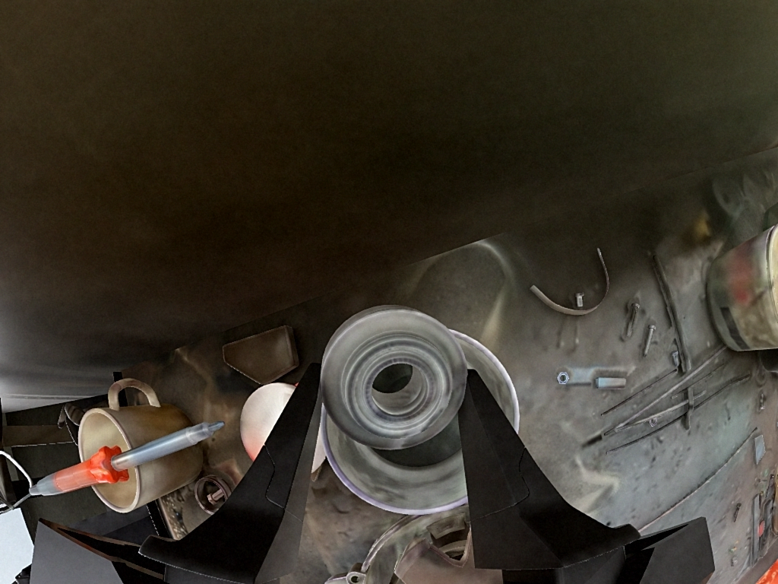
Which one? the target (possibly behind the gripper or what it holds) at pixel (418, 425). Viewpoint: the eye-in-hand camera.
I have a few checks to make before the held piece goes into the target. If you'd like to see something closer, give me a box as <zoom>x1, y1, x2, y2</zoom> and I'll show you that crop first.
<zoom>210, 124, 670, 584</zoom>
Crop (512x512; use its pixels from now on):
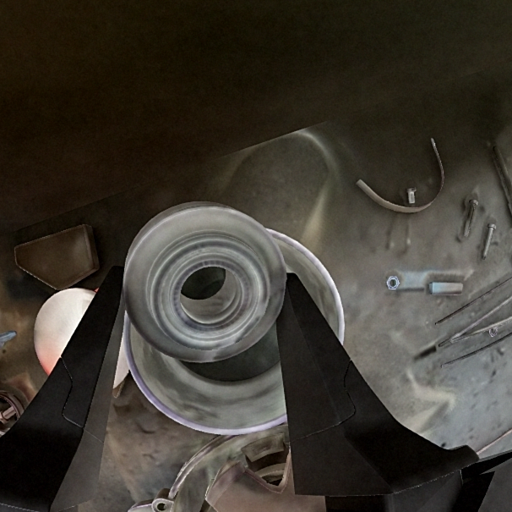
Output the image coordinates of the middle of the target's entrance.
x=232, y=335
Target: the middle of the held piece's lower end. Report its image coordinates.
x=199, y=275
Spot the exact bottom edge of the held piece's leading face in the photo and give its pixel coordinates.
x=197, y=342
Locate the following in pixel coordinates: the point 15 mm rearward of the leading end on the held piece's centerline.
x=207, y=289
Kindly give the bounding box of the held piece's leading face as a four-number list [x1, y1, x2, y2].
[124, 201, 271, 341]
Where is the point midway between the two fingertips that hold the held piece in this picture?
x=197, y=278
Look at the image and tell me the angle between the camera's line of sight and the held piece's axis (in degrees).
18
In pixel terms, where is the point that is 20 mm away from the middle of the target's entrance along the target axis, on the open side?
x=232, y=345
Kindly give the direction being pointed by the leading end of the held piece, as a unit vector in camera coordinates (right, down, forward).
[-0.14, -0.05, 0.99]
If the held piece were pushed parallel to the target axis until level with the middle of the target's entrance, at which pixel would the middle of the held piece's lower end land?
x=204, y=274
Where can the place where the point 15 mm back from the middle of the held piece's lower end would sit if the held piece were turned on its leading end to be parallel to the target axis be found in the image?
x=195, y=276
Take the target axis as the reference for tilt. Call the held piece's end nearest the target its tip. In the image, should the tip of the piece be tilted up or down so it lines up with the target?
down
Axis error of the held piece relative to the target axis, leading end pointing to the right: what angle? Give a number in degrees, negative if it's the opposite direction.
-13
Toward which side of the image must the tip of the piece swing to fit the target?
Right
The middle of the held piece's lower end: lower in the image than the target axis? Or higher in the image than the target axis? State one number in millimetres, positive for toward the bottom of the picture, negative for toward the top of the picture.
-23.6
